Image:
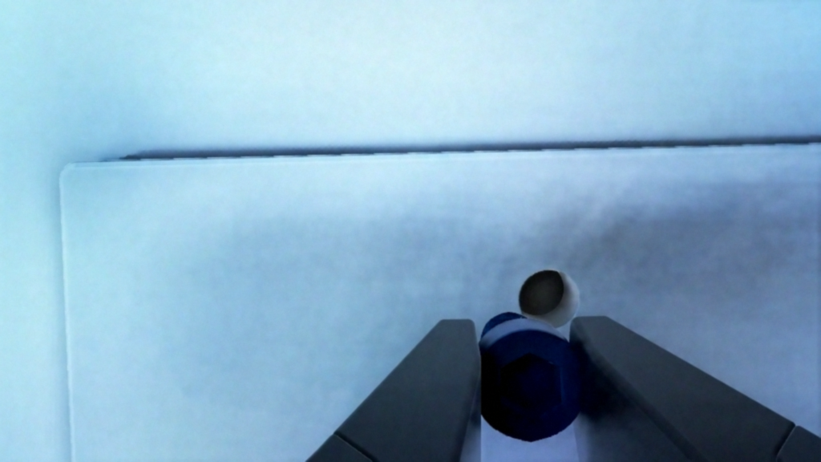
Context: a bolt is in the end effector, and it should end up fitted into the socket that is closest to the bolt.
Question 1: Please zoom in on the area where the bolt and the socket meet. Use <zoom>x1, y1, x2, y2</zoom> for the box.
<zoom>370, 192, 640, 462</zoom>
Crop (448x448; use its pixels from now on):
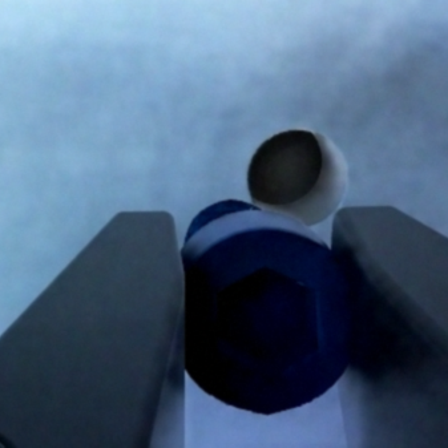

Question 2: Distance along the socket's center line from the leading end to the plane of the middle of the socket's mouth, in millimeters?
Unclear from nearly end-on: probably 11 to 26 mm. A side view would help.

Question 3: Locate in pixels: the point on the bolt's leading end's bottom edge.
[230, 293]

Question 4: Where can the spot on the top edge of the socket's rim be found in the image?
[297, 129]

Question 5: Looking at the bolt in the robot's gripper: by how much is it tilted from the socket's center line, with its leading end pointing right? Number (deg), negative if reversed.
+1.0

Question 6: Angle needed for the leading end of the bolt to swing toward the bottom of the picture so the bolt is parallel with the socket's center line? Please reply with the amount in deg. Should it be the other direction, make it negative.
+0.4

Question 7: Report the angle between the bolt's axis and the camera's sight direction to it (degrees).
11.2°

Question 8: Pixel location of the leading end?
[231, 246]

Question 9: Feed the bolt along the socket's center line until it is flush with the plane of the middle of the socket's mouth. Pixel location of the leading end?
[215, 219]

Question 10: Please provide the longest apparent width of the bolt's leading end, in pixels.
96 px

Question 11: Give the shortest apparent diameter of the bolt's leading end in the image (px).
93 px

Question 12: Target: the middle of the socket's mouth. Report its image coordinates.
[297, 178]

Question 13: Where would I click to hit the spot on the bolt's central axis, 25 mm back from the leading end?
[261, 312]

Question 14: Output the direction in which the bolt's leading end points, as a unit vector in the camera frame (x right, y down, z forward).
[0.02, -0.06, 1.00]

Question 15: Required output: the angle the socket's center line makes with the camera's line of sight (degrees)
10.9°

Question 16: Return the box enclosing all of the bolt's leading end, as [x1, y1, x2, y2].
[182, 198, 279, 293]

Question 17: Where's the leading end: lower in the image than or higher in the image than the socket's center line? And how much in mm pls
Lower, 3.8 mm

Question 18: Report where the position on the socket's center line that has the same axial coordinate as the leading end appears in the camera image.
[322, 200]
